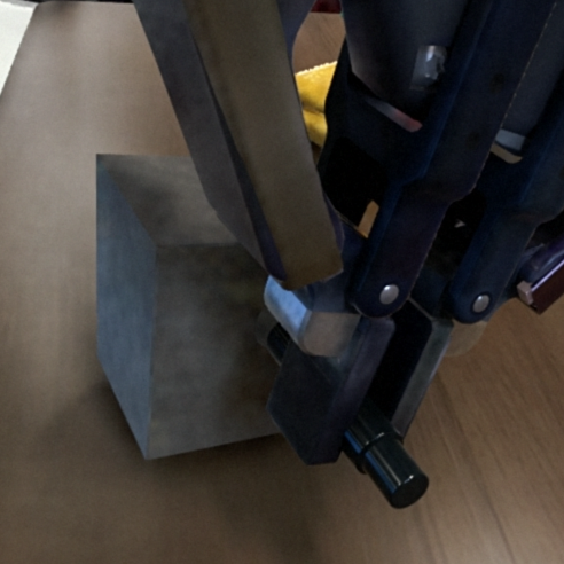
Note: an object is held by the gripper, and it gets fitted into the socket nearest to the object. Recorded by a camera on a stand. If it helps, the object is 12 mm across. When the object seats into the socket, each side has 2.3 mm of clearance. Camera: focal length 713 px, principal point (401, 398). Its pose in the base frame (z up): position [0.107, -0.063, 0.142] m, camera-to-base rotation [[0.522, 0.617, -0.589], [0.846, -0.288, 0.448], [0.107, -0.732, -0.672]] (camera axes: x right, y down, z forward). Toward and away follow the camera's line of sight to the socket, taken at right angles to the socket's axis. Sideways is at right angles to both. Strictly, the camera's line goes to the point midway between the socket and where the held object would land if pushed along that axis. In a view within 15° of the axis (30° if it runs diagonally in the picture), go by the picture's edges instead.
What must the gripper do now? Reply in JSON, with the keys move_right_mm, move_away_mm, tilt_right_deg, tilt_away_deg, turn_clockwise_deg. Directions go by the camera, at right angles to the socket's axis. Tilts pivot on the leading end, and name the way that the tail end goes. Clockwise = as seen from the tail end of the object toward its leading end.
{"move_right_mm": 1.4, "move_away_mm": 0.6, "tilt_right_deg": -1, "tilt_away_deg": 0, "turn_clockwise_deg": 0}
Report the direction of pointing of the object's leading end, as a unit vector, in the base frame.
[-1.00, -0.01, 0.00]
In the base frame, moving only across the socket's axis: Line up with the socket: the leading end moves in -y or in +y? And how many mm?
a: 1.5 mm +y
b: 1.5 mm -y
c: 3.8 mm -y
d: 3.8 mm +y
a
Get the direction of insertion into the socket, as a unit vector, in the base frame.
[-1.00, 0.00, 0.00]
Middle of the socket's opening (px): (285, 323)
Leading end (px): (288, 336)
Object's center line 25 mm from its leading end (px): (336, 397)
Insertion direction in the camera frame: [-0.52, -0.62, 0.59]
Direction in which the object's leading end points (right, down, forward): [-0.53, -0.61, 0.58]
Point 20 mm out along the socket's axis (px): (321, 369)
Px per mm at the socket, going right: 4.0
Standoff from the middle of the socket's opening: 5.1 mm
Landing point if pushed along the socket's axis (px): (279, 325)
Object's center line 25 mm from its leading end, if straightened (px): (335, 398)
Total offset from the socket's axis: 1.5 mm
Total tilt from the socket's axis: 1 degree
